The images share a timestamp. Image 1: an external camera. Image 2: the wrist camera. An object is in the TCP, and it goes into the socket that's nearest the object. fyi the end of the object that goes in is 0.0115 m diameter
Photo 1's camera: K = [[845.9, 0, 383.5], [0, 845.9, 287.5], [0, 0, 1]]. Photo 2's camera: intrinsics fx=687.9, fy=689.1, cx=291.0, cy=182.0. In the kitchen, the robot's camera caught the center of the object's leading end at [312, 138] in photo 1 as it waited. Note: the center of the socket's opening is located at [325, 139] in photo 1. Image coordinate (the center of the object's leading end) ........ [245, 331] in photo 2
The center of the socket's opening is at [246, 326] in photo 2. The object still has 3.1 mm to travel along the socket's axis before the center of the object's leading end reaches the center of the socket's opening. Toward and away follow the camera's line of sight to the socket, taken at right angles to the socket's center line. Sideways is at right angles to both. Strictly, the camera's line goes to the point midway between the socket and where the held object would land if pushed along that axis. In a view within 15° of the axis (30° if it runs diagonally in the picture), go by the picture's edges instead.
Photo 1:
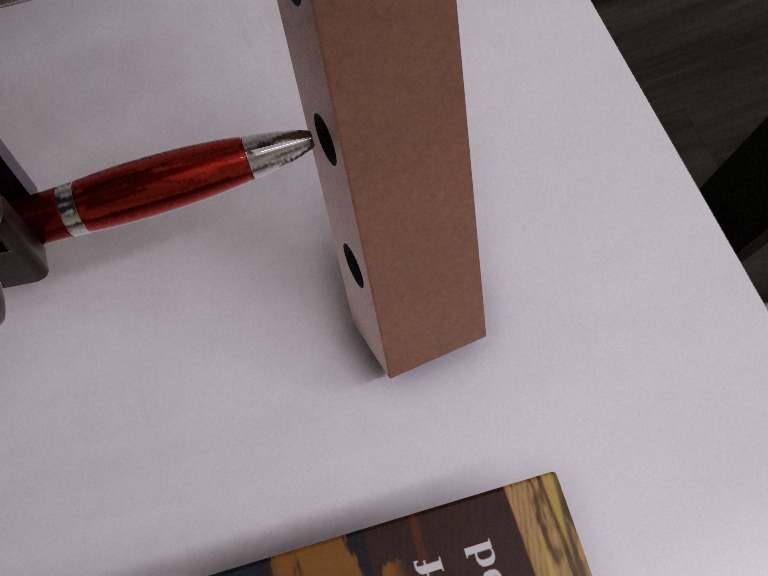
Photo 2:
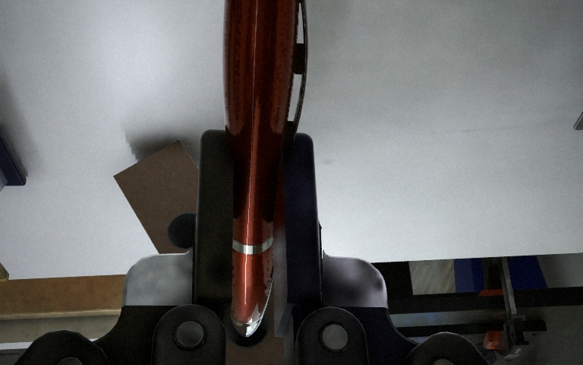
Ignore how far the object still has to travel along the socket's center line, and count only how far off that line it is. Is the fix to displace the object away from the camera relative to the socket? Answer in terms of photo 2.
Yes
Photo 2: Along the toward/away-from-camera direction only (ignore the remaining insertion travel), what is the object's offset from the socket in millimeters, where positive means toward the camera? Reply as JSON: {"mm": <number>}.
{"mm": 2}
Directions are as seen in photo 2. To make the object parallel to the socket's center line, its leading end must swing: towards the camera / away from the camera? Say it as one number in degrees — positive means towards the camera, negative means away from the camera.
-5
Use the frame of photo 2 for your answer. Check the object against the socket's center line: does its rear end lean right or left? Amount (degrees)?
10° right
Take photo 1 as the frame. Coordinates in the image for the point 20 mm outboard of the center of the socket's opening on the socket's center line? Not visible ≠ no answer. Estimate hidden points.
[243, 169]
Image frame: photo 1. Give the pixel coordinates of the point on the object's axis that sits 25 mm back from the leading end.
[205, 171]
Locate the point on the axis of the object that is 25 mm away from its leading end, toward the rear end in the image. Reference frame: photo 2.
[247, 290]
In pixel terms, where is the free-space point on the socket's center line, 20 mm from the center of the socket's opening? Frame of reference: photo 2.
[238, 304]
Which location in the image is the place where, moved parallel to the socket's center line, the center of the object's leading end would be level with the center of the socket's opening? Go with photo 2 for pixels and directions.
[247, 334]
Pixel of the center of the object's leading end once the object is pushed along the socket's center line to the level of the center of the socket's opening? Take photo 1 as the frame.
[325, 133]
